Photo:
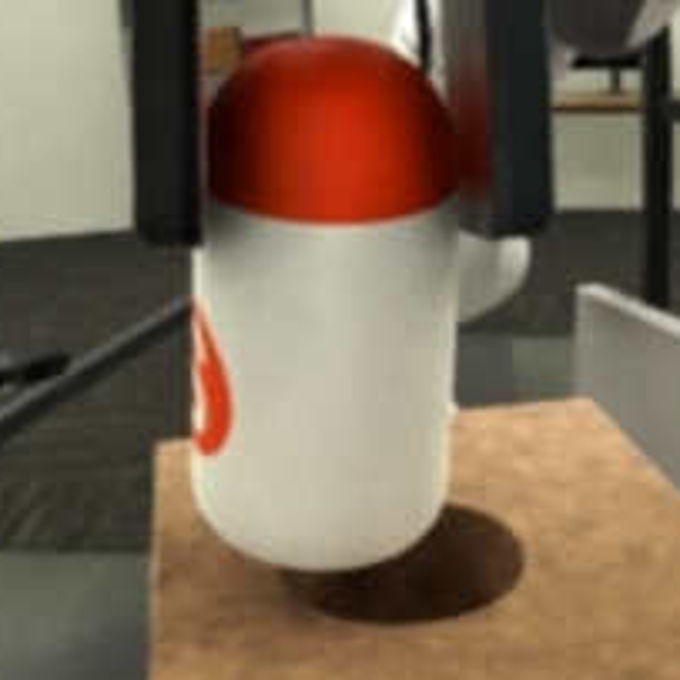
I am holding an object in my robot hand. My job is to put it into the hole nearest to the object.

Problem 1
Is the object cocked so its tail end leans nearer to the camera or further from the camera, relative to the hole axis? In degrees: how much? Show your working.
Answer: If it were straight, the object would be seen about 64° from end-on
It's seen about 50° from end-on
Its tail end leans 64 - 50 = 14° nearer to the camera, so its lower end points further from the camera
=> nearer, 14 deg
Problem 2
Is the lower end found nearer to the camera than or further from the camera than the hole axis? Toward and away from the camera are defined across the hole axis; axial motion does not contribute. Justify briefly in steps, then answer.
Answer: Lower end at (319, 492), hole at (399, 556)
Gap along the axis ≈ 9.4 mm
Pushed straight in, it lands at (323, 554)
Its miss has a component of 5.5 px further from the camera
Scale that way ≈ 3.59 px/mm
Offset = 5.5 / 3.59 = 1.5 mm
=> further
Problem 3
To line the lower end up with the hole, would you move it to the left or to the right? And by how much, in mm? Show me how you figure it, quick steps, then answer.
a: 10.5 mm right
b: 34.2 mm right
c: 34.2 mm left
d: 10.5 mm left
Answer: Lower end at (319, 492), hole at (399, 556)
Gap along the axis ≈ 9.4 mm
Pushed straight in, it lands at (323, 554)
Its miss has a component of 76.5 px to the left
Scale that way ≈ 7.3 px/mm
Offset = 76.5 / 7.3 = 10.5 mm
=> a
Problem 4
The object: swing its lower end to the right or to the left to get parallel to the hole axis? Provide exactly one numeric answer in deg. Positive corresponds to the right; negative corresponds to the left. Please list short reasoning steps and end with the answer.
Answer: Lower end at (319, 492)
50 mm back along its center line: (328, 137)
If it were straight, that would be at (289, 112)
The difference has a component of 38.8 px to the right
At about 8.84 px/mm, that's 38.8 / 8.84 = 4.4 mm
Its tail end leans asin(4.4 / 50) = 5° that way, so its lower end points to the left
=> +5
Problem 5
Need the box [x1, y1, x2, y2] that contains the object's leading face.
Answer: [197, 419, 439, 578]
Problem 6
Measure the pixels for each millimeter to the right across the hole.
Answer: 7.3
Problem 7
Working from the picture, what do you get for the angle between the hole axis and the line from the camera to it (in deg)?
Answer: 61 deg
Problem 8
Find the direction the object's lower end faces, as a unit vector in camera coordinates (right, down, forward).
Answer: [0.03, 0.77, 0.64]
